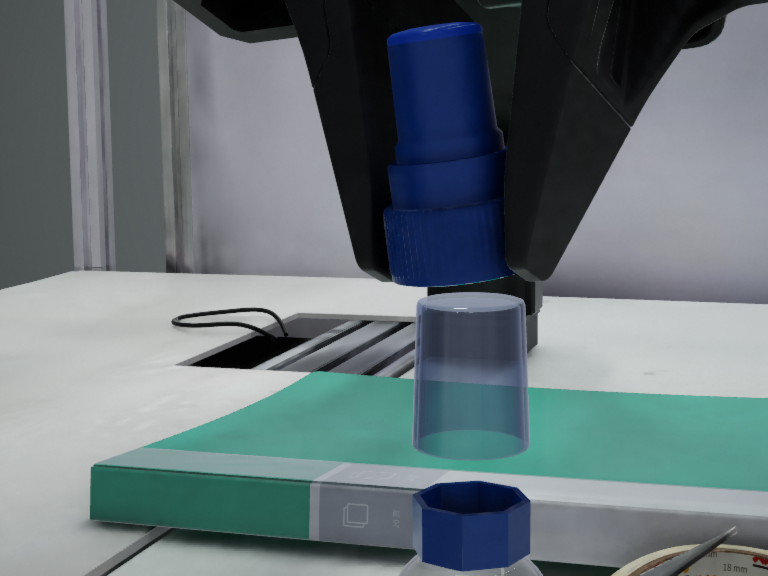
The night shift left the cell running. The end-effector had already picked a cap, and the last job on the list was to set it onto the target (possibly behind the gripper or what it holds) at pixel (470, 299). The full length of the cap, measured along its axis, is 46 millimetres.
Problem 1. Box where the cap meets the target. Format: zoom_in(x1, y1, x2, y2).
zoom_in(300, 0, 690, 390)
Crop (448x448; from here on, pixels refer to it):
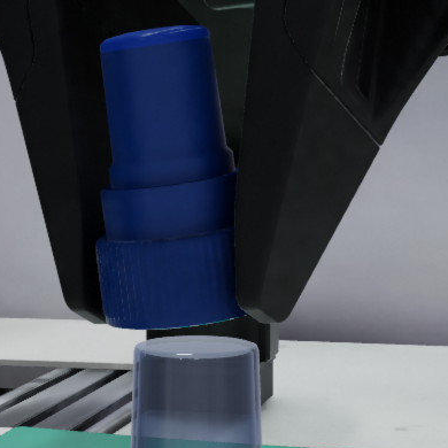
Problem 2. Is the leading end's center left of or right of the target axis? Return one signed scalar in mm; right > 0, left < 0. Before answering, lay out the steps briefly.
Leading end at (190, 311), target at (196, 343)
Gap along the axis ≈ 5.5 mm
Pushed straight on, it lands at (190, 345)
Its miss has a component of 5.4 px left
Scale that way ≈ 6.09 px/mm
Offset = 5.4 / 6.09 = 0.9 mm
So: -0.9
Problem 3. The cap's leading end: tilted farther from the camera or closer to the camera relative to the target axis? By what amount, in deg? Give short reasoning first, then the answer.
If it were straight, the cap would be seen about 83° from end-on
It's seen about 80° from end-on
Its tail end leans 83 - 80 = 3° closer to the camera, so its leading end points farther from the camera
So: 3° farther
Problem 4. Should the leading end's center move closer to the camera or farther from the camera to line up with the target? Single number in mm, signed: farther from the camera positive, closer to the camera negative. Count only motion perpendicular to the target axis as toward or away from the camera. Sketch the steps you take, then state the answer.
Leading end at (190, 311), target at (196, 343)
Gap along the axis ≈ 5.5 mm
Pushed straight on, it lands at (190, 345)
Its miss has a component of 1.3 px closer to the camera
Scale that way ≈ 0.92 px/mm
Offset = 1.3 / 0.92 = 1.4 mm
So: 1.4
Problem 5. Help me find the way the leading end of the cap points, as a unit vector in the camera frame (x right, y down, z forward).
[0.14, 0.97, 0.18]
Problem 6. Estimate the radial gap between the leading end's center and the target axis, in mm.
1.6
